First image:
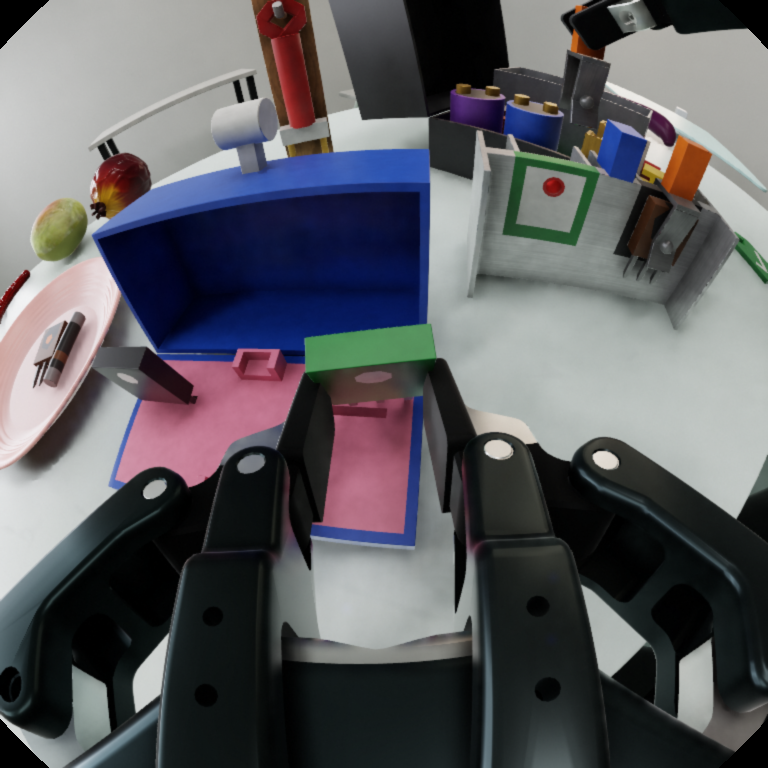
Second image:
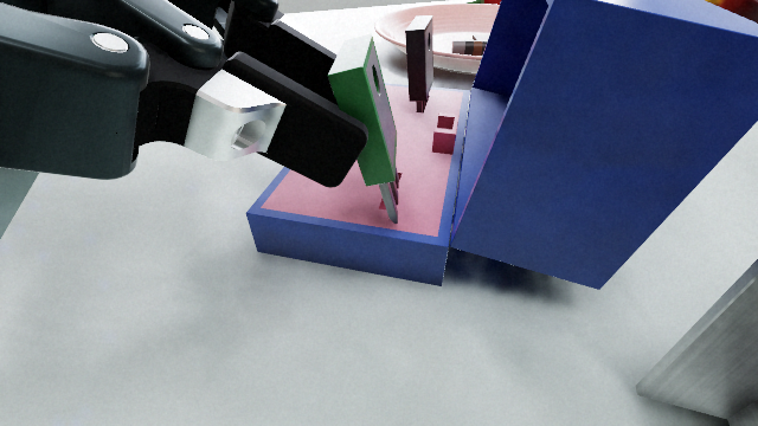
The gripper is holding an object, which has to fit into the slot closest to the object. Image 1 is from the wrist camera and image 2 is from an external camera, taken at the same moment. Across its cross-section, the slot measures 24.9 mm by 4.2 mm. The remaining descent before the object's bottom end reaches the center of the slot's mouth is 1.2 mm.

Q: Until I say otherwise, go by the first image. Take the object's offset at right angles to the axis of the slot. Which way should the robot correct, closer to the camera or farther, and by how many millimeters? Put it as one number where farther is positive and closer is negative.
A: -0.8 mm

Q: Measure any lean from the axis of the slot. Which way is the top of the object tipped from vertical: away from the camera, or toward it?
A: toward

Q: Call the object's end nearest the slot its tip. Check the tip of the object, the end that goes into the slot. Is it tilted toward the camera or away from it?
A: Away from it

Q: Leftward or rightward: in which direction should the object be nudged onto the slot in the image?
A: Leftward

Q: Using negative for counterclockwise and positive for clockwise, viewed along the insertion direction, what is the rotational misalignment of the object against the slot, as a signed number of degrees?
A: -10°

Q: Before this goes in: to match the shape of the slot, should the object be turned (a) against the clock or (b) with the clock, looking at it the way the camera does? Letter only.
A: b

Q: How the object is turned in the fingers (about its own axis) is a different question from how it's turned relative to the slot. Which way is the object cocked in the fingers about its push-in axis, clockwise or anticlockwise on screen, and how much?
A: anticlockwise, 2°

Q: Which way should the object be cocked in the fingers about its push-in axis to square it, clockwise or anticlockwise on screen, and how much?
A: clockwise, 2°
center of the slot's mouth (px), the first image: [354, 411]
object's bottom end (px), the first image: [381, 401]
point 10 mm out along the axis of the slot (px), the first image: [349, 398]
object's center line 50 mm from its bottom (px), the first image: [370, 353]
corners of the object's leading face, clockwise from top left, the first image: [352, 401], [409, 395], [410, 400], [352, 406]
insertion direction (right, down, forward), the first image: [0.07, 0.51, 0.86]
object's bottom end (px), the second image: [396, 204]
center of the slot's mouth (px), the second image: [391, 189]
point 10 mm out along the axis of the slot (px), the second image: [391, 167]
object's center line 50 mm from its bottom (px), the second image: [356, 66]
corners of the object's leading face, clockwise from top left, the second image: [395, 187], [399, 186], [398, 224], [393, 225]
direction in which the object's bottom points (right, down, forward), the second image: [0.25, 0.75, 0.61]
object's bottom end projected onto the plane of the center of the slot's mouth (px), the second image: [396, 207]
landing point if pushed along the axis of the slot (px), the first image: [381, 402]

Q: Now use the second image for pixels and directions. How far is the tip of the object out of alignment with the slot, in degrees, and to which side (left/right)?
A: 15 degrees, right

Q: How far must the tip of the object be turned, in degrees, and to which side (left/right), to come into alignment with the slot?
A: 15 degrees, left
